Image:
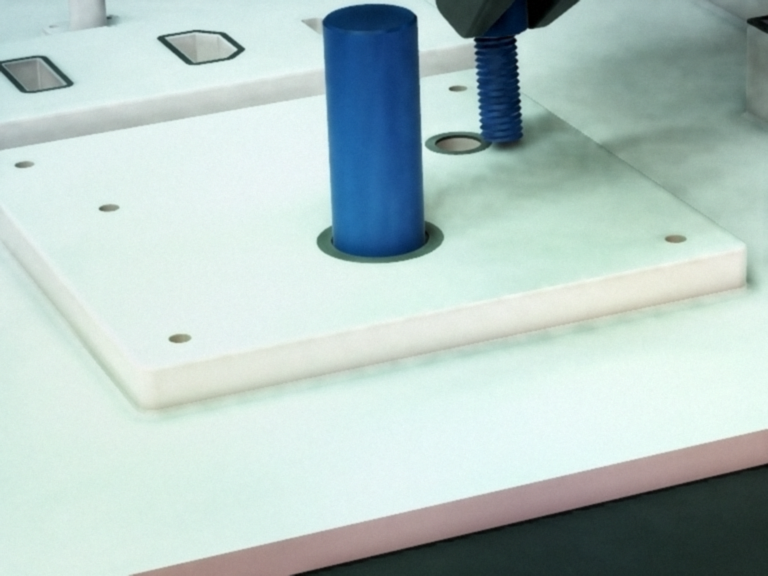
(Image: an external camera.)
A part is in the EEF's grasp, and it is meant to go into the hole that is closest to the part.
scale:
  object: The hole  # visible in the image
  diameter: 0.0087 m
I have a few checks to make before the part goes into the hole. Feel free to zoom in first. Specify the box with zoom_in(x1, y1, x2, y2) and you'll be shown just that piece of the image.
zoom_in(390, 0, 610, 220)
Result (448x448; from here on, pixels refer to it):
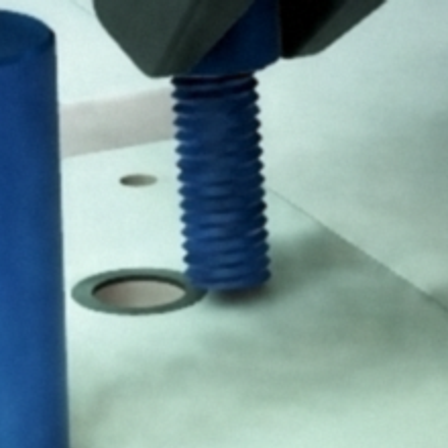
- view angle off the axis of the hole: 70°
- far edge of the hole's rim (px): [138, 274]
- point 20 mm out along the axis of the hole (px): [132, 86]
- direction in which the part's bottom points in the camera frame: [0.08, 0.96, 0.28]
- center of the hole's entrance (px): [139, 291]
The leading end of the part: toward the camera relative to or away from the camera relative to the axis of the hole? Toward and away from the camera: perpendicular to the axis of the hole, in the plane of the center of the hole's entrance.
toward
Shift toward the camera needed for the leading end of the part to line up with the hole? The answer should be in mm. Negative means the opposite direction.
-2.1
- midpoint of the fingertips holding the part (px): [197, 47]
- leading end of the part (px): [227, 278]
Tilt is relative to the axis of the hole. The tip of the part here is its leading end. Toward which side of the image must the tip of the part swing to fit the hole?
Left
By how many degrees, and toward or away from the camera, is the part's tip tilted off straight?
7 degrees, toward the camera.
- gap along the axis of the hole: 1.7 mm
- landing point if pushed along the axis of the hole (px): [228, 296]
